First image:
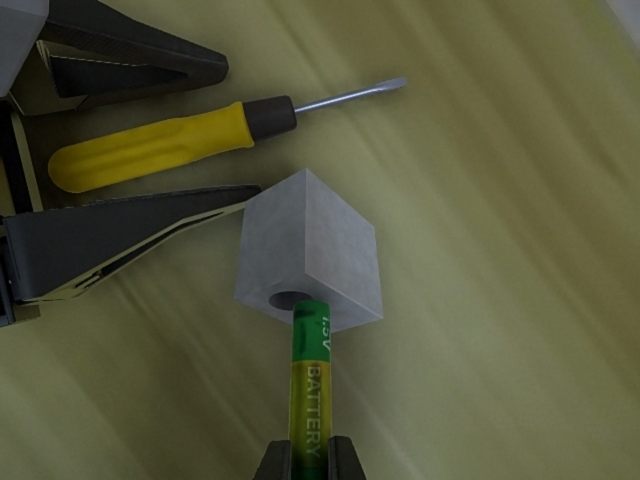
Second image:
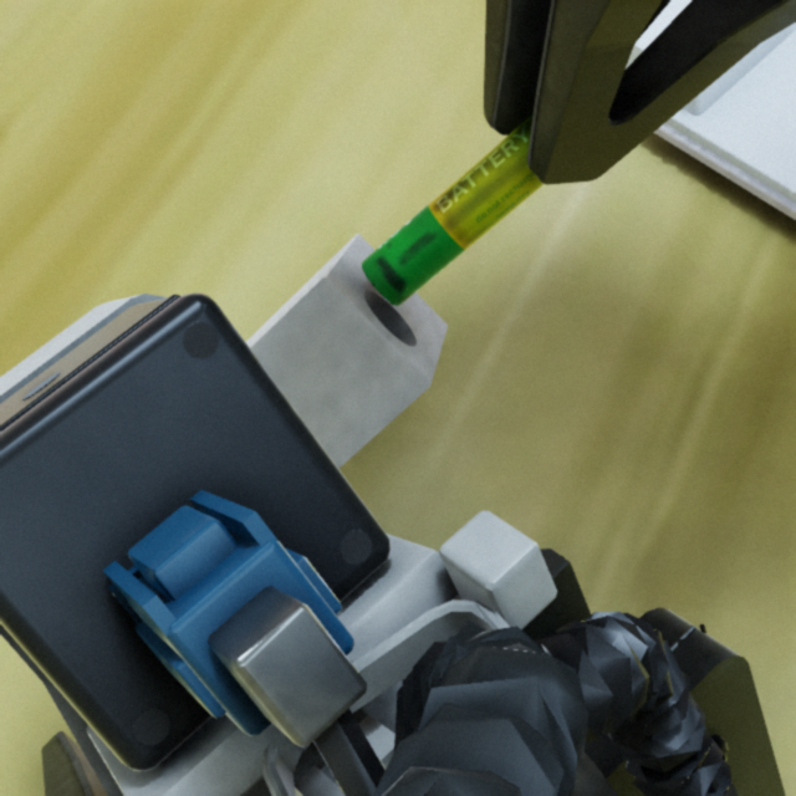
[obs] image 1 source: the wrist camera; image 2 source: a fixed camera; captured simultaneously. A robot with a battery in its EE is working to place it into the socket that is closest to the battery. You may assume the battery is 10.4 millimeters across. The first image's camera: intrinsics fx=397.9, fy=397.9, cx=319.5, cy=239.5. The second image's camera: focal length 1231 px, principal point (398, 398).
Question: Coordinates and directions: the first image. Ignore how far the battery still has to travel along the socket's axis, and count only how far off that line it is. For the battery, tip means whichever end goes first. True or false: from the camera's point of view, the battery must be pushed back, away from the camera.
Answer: True
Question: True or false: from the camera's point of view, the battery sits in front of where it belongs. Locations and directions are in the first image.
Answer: True
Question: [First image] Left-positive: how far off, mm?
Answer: -5.7 mm
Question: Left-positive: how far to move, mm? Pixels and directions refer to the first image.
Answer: 5.7 mm
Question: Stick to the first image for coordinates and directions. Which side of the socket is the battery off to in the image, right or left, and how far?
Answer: Right, 5.7 mm
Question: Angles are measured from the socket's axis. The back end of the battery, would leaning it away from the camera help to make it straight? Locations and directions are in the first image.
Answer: No
